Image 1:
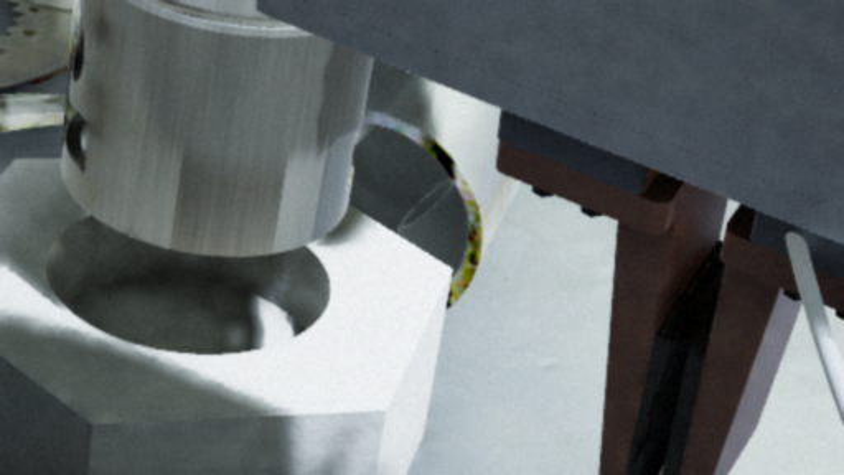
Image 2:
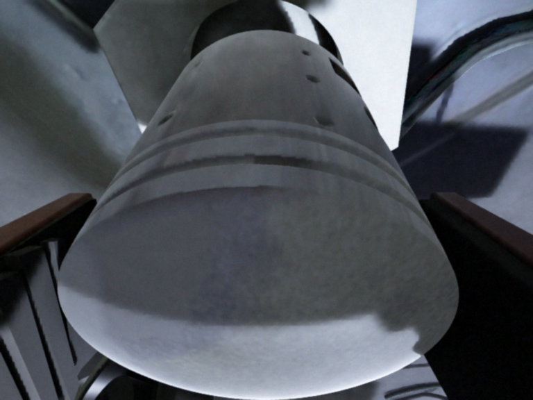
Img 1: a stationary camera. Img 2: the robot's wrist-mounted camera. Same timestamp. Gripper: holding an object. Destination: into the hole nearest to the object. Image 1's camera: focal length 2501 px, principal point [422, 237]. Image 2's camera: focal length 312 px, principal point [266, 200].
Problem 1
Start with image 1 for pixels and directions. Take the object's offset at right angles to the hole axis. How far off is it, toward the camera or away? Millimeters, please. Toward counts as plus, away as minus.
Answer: +3.2 mm
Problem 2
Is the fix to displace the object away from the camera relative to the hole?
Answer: Yes
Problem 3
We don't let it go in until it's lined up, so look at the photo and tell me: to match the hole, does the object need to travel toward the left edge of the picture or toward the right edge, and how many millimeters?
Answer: Toward the left edge, 1.1 mm
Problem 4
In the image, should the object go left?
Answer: Yes
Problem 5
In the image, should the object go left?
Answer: Yes
